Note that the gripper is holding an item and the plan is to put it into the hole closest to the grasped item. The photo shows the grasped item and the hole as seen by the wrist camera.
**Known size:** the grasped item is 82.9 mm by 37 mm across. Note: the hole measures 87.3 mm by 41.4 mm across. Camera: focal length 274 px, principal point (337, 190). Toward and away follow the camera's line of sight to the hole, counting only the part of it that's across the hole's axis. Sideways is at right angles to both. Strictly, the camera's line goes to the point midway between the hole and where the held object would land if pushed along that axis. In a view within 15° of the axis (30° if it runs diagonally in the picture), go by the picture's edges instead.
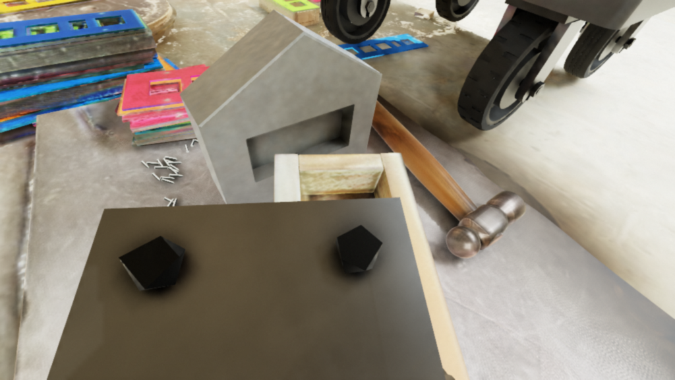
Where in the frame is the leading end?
(336, 169)
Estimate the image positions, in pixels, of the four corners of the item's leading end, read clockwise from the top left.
(273, 153), (401, 152), (386, 183), (277, 186)
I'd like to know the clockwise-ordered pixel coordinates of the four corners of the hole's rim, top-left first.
(245, 139), (354, 103), (348, 145), (255, 182)
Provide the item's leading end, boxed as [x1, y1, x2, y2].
[273, 152, 401, 186]
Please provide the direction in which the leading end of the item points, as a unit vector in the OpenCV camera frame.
[-0.12, -0.85, 0.52]
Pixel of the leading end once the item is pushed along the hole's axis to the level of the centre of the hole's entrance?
(309, 140)
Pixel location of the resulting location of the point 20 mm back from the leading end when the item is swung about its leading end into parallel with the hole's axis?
(353, 188)
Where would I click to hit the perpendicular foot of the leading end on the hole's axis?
(332, 172)
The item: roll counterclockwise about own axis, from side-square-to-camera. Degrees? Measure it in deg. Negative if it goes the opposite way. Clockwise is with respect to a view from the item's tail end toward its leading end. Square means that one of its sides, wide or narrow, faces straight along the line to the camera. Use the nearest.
-12
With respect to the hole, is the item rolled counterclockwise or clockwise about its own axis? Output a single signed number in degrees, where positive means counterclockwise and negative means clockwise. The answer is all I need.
0
